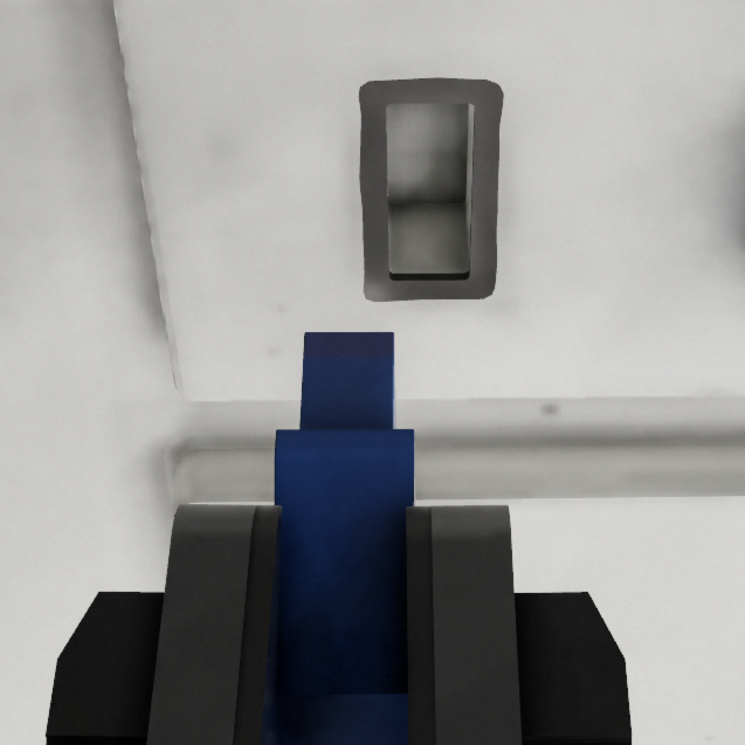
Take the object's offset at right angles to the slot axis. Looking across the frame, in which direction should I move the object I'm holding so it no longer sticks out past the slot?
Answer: To the right.
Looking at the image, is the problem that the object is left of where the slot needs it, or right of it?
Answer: It's left of it.
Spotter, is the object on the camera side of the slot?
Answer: Yes
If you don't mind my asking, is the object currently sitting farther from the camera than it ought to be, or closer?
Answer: closer
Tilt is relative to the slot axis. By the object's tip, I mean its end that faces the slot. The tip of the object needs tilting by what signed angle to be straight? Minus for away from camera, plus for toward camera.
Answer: -4°
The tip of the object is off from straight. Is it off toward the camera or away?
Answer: toward
